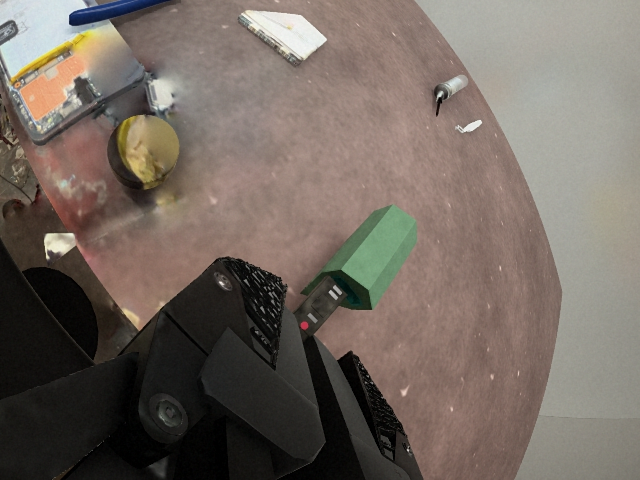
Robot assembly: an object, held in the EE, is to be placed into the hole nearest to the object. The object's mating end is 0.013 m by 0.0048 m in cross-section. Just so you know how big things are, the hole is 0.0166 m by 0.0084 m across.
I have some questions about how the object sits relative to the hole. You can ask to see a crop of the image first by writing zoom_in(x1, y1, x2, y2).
zoom_in(270, 230, 400, 360)
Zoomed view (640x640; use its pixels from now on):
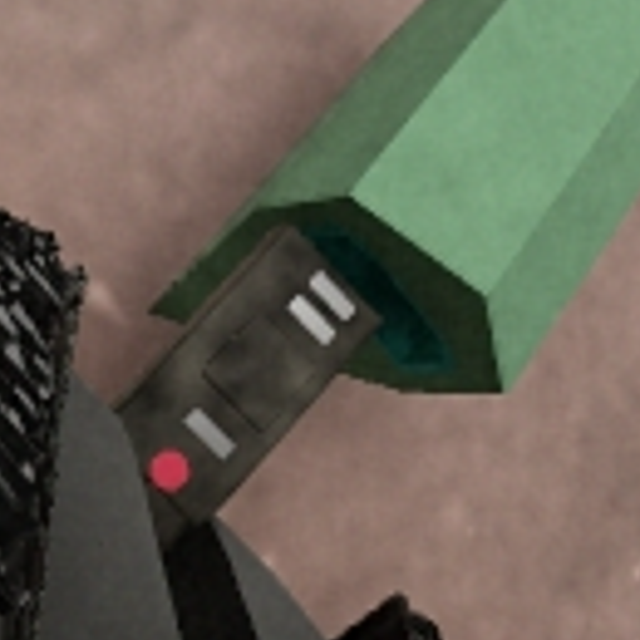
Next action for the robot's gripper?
Swing the object's rear end 3° right and 7° towards the camera, pivoting on its leading end. Turn it 9° clockwise, as seen from its rear end. Move the object 5.2 mm right and 1.9 mm away from the camera. Then slide it straight in.
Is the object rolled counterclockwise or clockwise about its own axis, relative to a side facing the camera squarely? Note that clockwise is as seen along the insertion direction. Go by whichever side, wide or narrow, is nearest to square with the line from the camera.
Clockwise
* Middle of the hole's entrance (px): [378, 301]
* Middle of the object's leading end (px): [330, 272]
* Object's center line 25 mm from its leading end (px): [150, 473]
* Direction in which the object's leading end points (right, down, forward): [0.64, -0.65, 0.41]
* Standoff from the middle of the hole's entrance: 1.7 mm
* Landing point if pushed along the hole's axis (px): [340, 260]
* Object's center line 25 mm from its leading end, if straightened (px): [165, 474]
